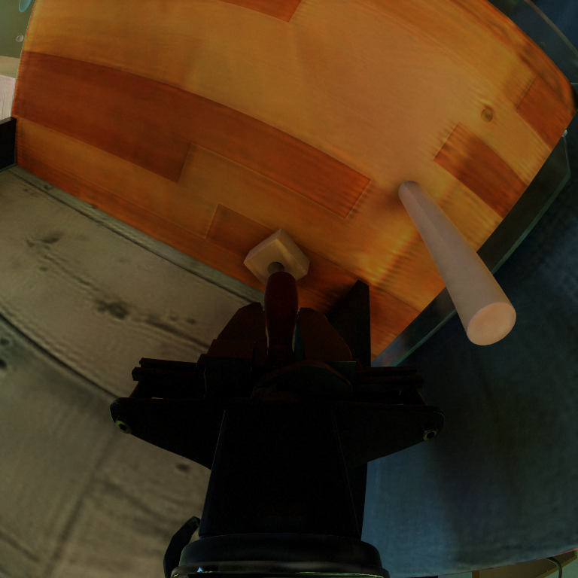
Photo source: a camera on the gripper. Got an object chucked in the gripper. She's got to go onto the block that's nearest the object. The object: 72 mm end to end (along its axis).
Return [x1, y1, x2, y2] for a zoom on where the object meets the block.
[200, 200, 390, 390]
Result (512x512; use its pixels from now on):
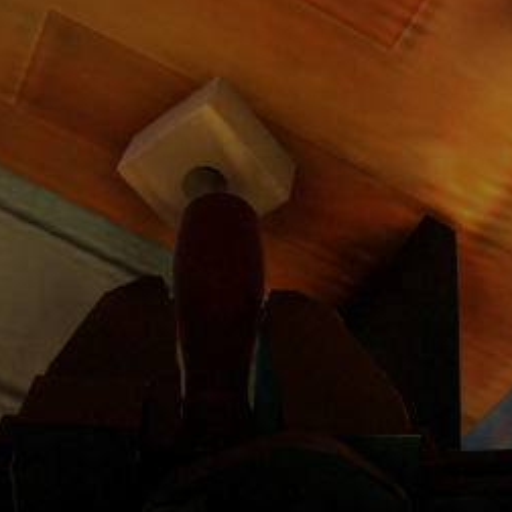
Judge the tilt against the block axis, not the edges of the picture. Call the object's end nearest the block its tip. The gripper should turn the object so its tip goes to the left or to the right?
So the tip goes to the right.
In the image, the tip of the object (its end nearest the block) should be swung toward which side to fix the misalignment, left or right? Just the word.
right
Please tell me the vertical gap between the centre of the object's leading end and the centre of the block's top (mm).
16.2
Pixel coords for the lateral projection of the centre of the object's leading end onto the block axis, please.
(186, 223)
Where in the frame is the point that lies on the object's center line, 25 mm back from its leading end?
(217, 301)
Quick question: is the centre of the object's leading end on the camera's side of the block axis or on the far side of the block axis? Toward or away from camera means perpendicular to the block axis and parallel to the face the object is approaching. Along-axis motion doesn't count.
camera's side
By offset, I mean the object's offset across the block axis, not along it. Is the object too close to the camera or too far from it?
Too close
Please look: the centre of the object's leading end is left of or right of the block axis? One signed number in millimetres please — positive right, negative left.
6.7
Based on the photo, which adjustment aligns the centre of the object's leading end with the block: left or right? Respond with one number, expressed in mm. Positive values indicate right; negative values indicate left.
-6.7
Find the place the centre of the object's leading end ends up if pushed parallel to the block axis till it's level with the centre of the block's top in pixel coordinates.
(231, 185)
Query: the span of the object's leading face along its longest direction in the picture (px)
81
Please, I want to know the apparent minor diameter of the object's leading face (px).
66
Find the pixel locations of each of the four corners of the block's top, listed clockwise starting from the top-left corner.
(113, 169), (207, 102), (291, 200), (196, 256)
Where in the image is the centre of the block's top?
(201, 184)
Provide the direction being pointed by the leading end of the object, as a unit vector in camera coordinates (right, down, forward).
[-0.01, -0.59, 0.81]
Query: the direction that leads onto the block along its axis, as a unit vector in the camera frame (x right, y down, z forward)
[0.16, -0.57, 0.81]
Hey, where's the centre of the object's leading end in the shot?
(219, 225)
